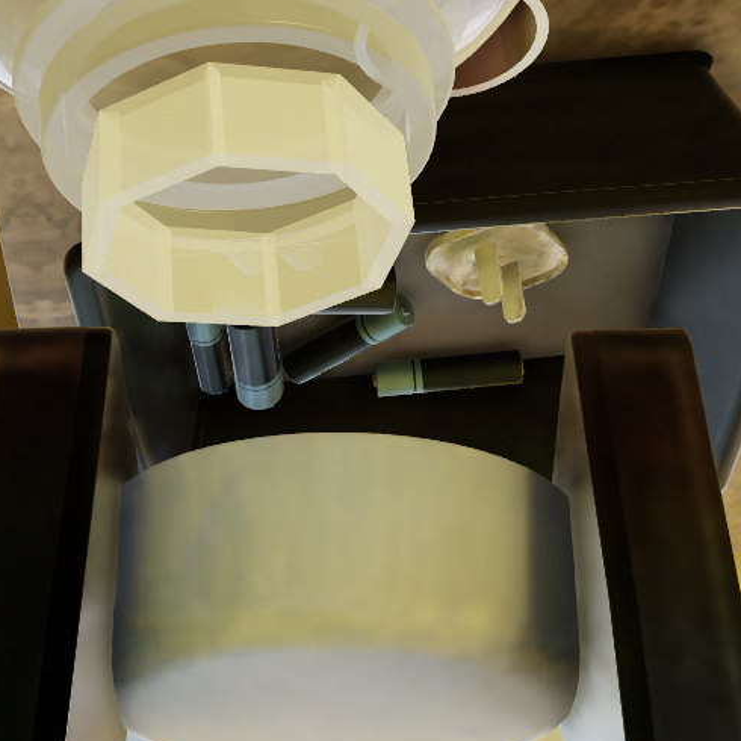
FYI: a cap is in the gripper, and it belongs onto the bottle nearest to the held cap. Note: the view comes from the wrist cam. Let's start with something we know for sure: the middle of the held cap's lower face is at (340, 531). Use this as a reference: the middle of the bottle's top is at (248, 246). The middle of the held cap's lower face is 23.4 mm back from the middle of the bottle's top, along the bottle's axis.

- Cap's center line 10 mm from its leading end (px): (339, 699)
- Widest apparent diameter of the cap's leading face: 481 px
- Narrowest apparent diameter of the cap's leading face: 183 px
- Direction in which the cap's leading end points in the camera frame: [0.00, -0.84, 0.54]
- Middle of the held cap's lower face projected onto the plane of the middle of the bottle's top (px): (310, 199)
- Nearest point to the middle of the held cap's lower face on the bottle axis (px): (270, 571)

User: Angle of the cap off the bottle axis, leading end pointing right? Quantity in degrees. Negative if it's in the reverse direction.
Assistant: 5

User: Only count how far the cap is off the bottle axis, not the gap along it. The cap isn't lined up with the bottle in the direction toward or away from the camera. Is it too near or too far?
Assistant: Too near

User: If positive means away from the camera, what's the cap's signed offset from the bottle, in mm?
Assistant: -5.2 mm

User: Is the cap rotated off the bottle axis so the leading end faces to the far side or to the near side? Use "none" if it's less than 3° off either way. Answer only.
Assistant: none
